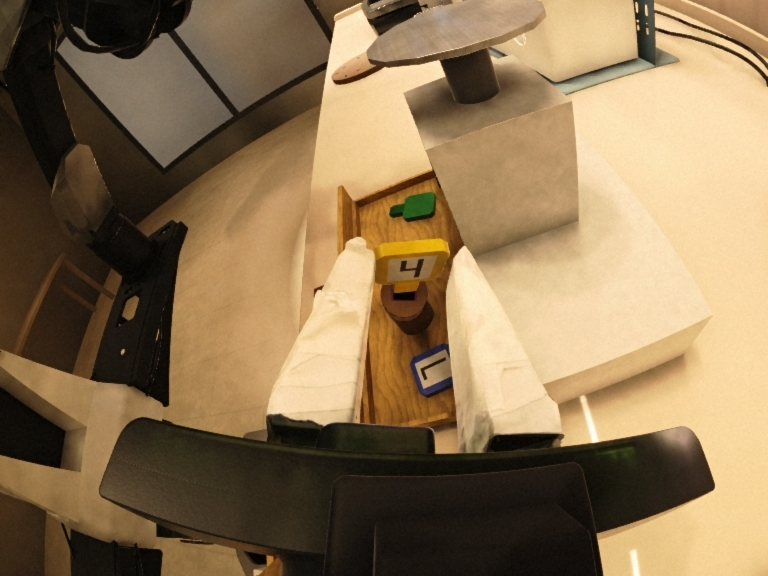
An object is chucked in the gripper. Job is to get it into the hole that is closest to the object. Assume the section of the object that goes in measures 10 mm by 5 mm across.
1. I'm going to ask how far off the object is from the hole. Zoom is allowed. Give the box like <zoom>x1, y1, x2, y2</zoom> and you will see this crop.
<zoom>360, 240, 460, 340</zoom>
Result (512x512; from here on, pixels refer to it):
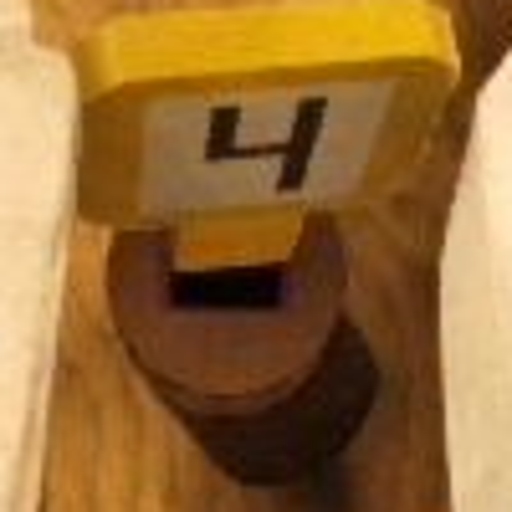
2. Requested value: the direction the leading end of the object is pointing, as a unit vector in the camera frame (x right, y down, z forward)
[-0.03, 0.37, 0.93]
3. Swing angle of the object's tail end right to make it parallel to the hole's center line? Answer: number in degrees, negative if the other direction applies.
-3.9
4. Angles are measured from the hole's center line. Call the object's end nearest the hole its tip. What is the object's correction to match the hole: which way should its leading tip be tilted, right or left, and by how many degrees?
Right, 3.9 degrees
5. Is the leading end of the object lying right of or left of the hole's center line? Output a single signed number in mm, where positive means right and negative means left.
0
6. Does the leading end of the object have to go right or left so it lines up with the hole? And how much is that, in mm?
0 mm
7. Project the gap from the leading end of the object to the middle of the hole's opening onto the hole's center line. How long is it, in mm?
Can't tell exactly from nearly end-on: roughly 19 to 38 mm. A look from the side would settle it.
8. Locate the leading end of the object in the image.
(225, 250)
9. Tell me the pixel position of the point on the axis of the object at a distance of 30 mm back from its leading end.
(259, 95)
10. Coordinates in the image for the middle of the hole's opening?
(226, 275)
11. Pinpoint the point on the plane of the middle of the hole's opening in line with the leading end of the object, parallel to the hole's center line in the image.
(222, 296)
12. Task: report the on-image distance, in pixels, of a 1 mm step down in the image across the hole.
9.8
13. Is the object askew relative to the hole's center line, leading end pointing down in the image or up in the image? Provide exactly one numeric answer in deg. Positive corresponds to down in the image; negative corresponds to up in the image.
11.7
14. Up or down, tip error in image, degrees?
Down 11.7°
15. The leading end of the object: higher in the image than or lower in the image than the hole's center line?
lower
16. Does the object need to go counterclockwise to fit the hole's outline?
No
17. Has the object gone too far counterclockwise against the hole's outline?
Yes
